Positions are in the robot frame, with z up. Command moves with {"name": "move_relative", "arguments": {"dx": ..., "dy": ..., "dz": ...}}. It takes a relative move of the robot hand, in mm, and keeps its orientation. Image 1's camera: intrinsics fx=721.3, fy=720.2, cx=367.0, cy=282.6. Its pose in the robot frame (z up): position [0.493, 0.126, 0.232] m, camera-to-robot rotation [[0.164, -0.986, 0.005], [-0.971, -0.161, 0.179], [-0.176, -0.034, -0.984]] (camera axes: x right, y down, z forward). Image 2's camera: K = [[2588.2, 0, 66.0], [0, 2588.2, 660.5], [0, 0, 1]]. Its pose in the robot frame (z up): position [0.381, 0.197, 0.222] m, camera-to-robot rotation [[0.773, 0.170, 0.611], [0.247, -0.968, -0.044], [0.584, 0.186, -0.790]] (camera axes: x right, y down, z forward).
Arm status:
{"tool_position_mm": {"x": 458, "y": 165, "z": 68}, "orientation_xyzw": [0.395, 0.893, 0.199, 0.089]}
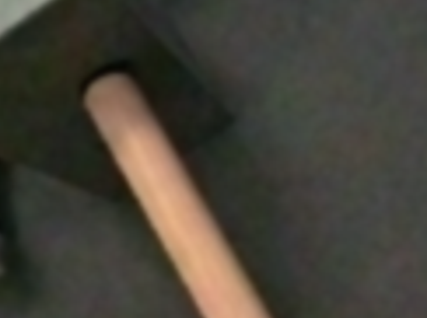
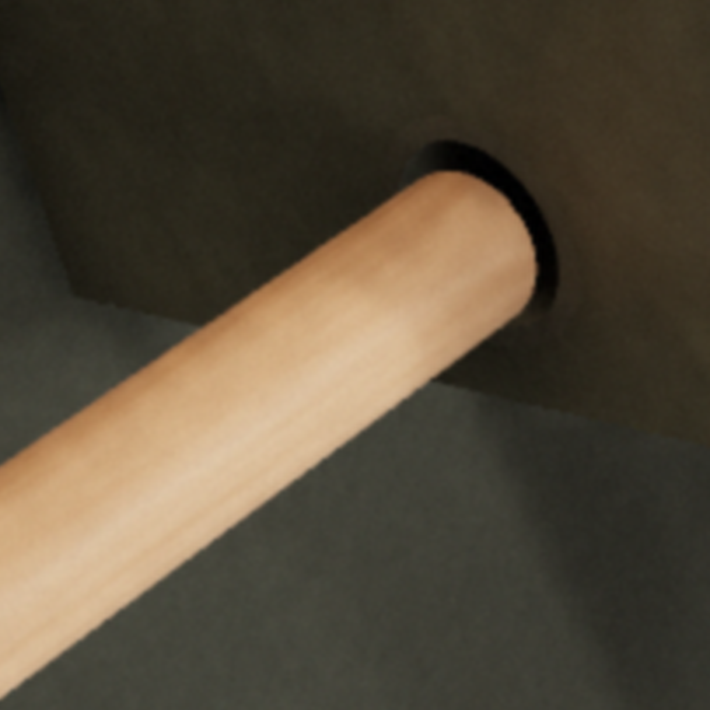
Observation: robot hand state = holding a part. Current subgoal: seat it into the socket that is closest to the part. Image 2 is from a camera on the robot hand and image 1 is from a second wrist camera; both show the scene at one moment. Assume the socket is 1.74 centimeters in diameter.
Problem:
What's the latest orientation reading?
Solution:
[0.395, 0.893, 0.199, 0.089]

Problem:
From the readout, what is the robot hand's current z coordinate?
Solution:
68 mm

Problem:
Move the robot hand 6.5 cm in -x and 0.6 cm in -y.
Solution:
{"name": "move_relative", "arguments": {"dx": -65, "dy": -6, "dz": 0}}
